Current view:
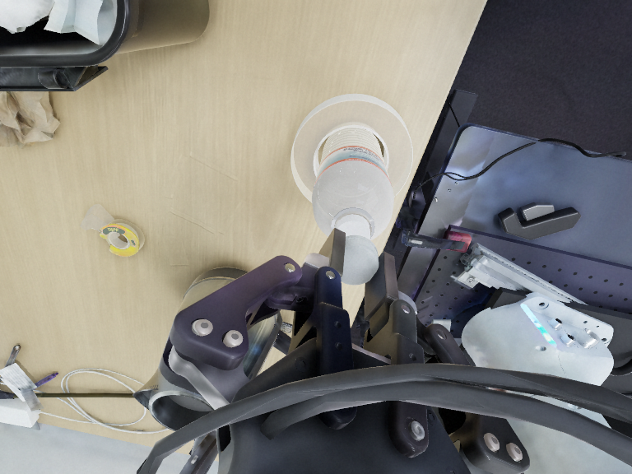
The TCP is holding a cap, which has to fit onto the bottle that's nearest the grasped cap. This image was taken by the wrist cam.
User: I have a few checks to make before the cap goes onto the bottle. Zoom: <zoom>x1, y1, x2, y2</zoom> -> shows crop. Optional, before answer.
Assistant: <zoom>320, 200, 420, 300</zoom>
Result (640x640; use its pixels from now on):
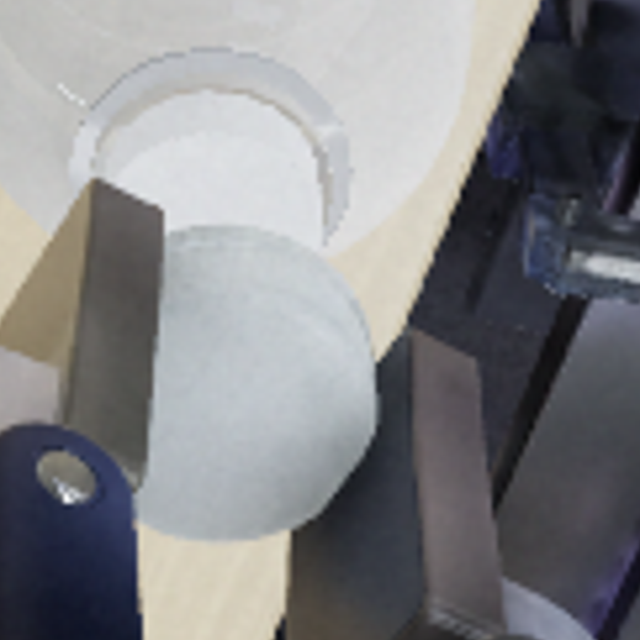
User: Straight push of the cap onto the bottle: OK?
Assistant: Not yet. Tilt the cap's tail end 3° away from the camera, pivoting on its leading end. Move the cap 2.1 mm toward the camera. Then guide it straight on.
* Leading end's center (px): (217, 357)
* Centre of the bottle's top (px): (211, 230)
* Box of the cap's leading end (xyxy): [64, 222, 370, 483]
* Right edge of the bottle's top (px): (325, 228)
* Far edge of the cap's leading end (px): (219, 483)
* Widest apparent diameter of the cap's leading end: 307 px
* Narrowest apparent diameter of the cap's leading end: 259 px
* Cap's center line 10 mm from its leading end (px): (221, 415)
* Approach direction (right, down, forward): [0.09, -0.51, 0.86]
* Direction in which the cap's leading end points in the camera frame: [0.07, -0.46, 0.88]
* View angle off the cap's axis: 31°
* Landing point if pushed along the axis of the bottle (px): (214, 249)
